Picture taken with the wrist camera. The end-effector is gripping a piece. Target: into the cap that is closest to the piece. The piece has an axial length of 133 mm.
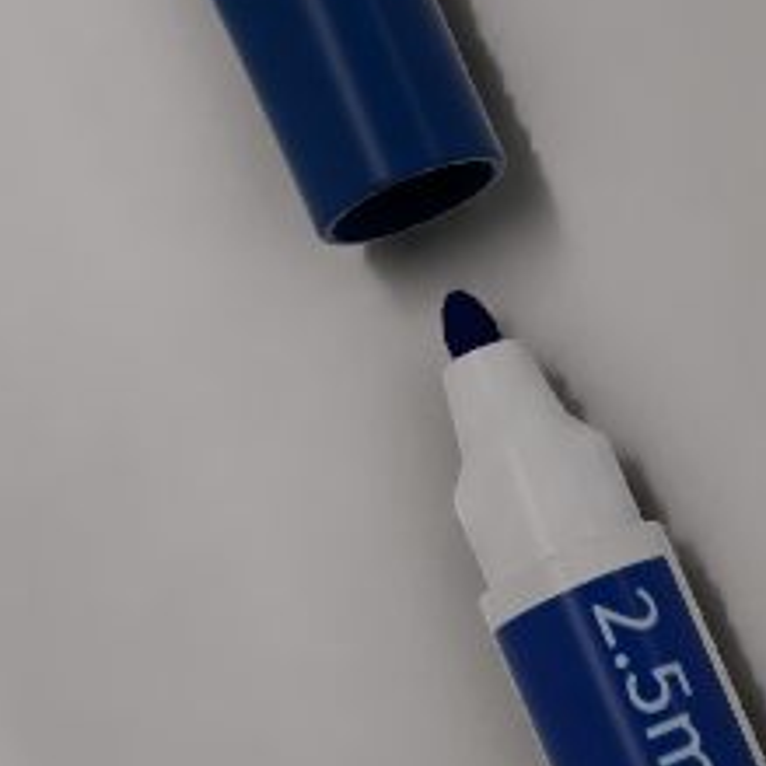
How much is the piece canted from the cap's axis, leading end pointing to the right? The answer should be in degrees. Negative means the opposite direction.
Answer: 0
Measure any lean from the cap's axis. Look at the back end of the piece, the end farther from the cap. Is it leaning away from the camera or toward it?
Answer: Toward it
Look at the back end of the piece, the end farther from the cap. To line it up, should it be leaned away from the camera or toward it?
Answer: Away
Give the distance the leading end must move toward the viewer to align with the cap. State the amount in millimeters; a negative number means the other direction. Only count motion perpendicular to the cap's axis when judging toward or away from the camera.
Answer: 3
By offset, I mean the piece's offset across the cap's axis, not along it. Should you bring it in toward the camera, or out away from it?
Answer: In toward the camera
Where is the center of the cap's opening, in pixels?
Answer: [413, 202]
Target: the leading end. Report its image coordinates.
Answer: [452, 291]
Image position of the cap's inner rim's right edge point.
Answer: [493, 168]
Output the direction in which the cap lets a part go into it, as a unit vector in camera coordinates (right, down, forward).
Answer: [-0.41, -0.91, 0.11]
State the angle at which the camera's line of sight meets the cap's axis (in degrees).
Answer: 75°
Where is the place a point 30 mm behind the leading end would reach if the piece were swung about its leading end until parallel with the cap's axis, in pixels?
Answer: [601, 632]
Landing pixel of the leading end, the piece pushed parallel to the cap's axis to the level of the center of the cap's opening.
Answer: [417, 210]
